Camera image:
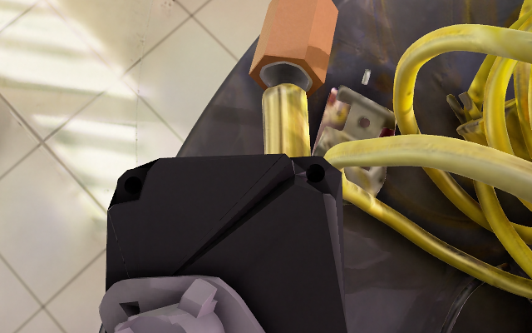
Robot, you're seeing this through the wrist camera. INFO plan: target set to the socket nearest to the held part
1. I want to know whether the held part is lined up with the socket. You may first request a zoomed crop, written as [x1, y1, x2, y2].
[220, 50, 350, 180]
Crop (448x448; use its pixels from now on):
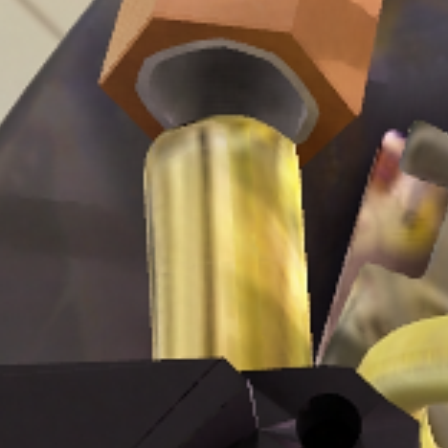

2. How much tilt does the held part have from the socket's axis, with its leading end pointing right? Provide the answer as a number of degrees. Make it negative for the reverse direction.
-16

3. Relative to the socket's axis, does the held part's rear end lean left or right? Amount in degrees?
16 degrees right

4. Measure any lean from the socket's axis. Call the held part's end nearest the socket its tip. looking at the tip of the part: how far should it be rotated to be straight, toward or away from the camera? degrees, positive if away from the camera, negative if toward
+15°

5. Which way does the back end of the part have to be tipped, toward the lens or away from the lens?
Toward the lens
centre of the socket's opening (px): [226, 100]
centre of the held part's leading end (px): [218, 124]
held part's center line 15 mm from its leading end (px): [225, 245]
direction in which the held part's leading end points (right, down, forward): [-0.05, -0.98, 0.18]
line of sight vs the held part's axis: 70 degrees
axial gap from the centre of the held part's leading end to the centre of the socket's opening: 4 mm
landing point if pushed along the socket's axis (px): [224, 98]
